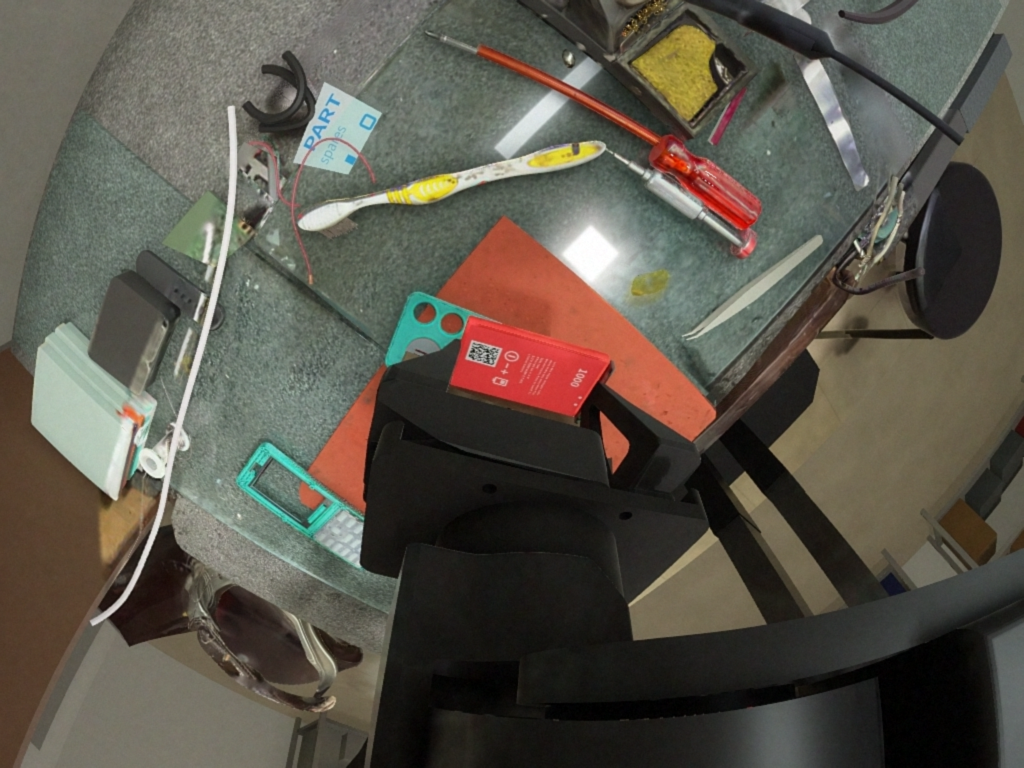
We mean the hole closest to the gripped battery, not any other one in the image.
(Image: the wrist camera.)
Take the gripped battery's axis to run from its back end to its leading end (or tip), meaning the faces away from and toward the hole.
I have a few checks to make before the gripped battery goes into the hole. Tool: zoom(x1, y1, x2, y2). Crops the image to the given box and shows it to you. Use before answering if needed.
zoom(370, 290, 660, 580)
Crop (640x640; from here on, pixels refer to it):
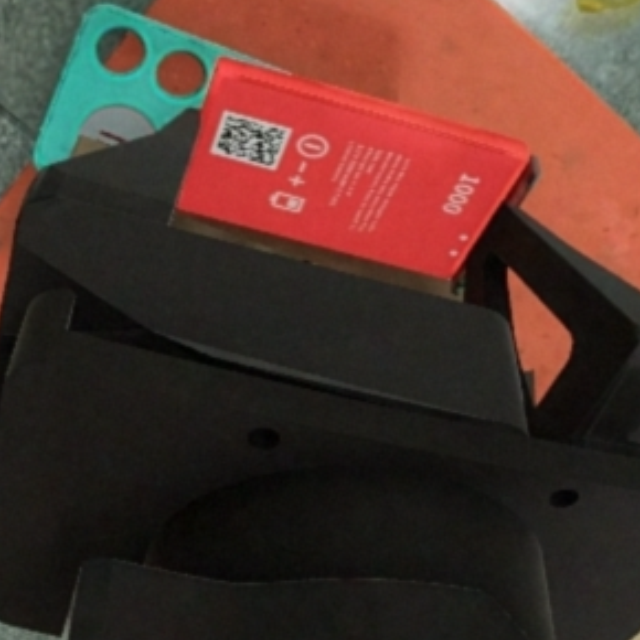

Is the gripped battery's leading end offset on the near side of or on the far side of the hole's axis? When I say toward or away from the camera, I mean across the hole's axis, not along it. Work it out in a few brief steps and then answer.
Leading end at (319,243), hole at (275,260)
Gap along the axis ≈ 4.4 mm
Pushed straight in, it lands at (311,256)
Its miss has a component of 22.5 px to the far side
Scale that way ≈ 2.73 px/mm
Offset = 22.5 / 2.73 = 8.2 mm
Answer: Far side

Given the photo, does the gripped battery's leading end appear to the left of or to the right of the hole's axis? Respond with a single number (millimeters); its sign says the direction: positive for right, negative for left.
6.5

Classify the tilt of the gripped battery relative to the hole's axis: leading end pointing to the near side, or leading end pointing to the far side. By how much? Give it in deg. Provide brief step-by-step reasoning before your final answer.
Leading end at (319,243)
30 mm back along its center line: (363,151)
If it were straight, that would be at (379,145)
The difference has a component of 11.6 px to the near side
At about 2.44 px/mm, that's 11.6 / 2.44 = 4.8 mm
Its back end leans asin(4.8 / 30) = 9° that way, so its leading end points to the far side
Answer: 9° to the far side

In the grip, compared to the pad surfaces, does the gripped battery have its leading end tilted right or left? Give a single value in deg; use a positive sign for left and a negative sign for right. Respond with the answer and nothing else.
0

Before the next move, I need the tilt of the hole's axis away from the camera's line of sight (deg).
51

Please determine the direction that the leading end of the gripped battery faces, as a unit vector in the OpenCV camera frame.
[-0.30, 0.65, 0.70]
